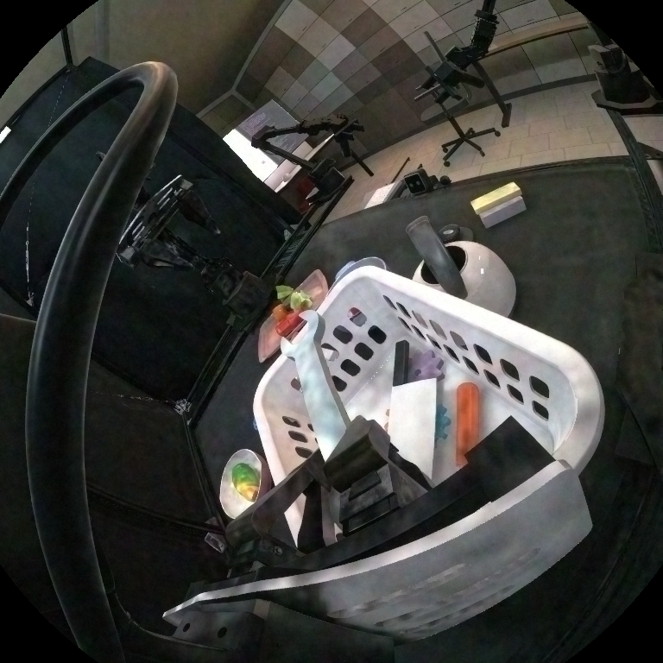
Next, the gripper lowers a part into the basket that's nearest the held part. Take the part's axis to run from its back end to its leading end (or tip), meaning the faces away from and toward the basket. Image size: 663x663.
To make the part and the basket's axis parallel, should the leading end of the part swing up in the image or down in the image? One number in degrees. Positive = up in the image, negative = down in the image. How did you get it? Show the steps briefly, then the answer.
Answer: Leading end at x=330, y=397
10 mm back along its center line: x=320, y=392
If it were straight, that would be at x=320, y=392
The difference has a component of 0.3 px down in the image
At about 1.56 px/mm, that's 0.3 / 1.56 = 0.2 mm
Its back end leans asin(0.2 / 10) = 1° that way, so its leading end points up in the image
=> -1
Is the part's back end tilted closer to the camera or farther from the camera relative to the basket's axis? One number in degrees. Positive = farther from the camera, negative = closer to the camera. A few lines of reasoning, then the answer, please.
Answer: If it were straight, the part would be seen about 51° from end-on
It's seen about 48° from end-on
Its back end leans 51 - 48 = 3° closer to the camera, so its leading end points farther from the camera
=> -3
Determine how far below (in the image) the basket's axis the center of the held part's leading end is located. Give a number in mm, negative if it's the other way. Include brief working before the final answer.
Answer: Leading end at x=330, y=397, basket at x=358, y=400
Gap along the axis ≈ 24.0 mm
Pushed straight in, it lands at x=353, y=410
Its miss has a component of 11.2 px down in the image
Scale that way ≈ 1.39 px/mm
Offset = 11.2 / 1.39 = 8.1 mm
=> 8.1
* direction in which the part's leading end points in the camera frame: [0.65, 0.49, 0.58]
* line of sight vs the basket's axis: 46°
